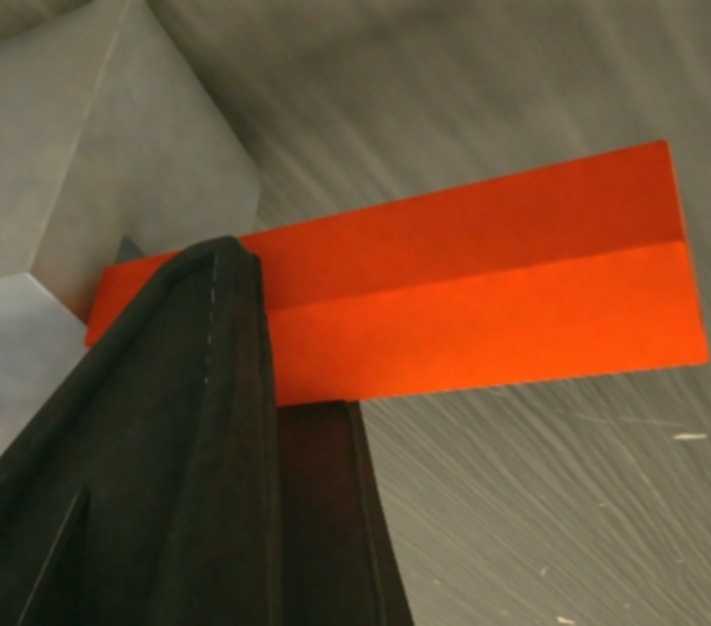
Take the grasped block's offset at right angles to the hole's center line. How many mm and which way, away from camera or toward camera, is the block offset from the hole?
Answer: 8.3 mm toward the camera.
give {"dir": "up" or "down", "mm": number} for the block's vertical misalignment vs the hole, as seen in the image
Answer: {"dir": "down", "mm": 4.3}
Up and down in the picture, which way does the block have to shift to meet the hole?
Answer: Up
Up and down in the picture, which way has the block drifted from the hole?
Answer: Down
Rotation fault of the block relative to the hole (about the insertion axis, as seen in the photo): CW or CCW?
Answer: CCW
